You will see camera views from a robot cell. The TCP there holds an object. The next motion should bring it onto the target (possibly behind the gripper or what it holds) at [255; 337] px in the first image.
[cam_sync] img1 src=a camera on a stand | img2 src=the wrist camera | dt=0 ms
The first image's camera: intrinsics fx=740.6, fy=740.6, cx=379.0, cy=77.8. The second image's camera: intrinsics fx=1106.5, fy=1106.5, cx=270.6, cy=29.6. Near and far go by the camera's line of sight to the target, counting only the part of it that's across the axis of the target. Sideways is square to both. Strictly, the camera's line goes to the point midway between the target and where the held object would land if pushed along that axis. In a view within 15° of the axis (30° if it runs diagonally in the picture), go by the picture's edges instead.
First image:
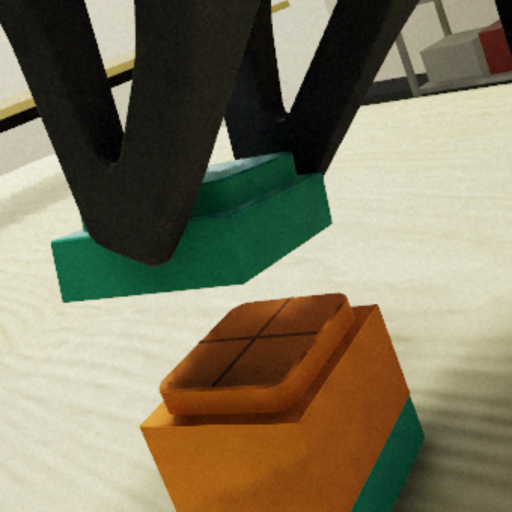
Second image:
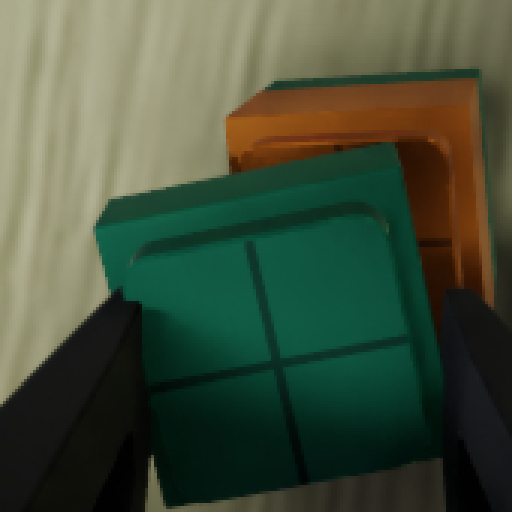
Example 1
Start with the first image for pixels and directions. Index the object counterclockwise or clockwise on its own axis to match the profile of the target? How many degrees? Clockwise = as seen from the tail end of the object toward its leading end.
clockwise, 6°
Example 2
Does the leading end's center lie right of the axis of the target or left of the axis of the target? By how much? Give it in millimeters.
left, 2.4 mm
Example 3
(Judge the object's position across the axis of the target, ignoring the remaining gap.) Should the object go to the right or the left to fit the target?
It should go to the right.
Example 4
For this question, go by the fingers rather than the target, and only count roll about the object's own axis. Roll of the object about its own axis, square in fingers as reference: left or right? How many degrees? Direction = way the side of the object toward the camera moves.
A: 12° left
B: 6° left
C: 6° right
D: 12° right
D
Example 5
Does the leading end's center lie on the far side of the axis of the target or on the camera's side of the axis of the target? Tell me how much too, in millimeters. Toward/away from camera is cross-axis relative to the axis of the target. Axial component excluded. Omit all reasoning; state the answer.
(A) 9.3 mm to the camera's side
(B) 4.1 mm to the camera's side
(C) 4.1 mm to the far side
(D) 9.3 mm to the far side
B
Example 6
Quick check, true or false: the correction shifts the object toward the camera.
False
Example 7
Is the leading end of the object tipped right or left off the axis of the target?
left
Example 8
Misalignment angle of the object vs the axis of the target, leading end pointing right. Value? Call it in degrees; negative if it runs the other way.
-10
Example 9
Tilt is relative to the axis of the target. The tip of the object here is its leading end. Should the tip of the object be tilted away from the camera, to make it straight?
Yes
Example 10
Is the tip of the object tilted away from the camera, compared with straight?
No
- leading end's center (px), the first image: (208, 260)
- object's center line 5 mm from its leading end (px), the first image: (202, 230)
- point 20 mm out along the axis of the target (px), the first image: (214, 234)
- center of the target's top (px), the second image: (347, 245)
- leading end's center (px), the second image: (281, 305)
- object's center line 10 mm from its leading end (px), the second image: (278, 345)
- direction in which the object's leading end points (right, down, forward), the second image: [0.03, -0.16, 0.99]
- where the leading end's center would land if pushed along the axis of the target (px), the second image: (312, 254)
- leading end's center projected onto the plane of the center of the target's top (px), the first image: (245, 353)
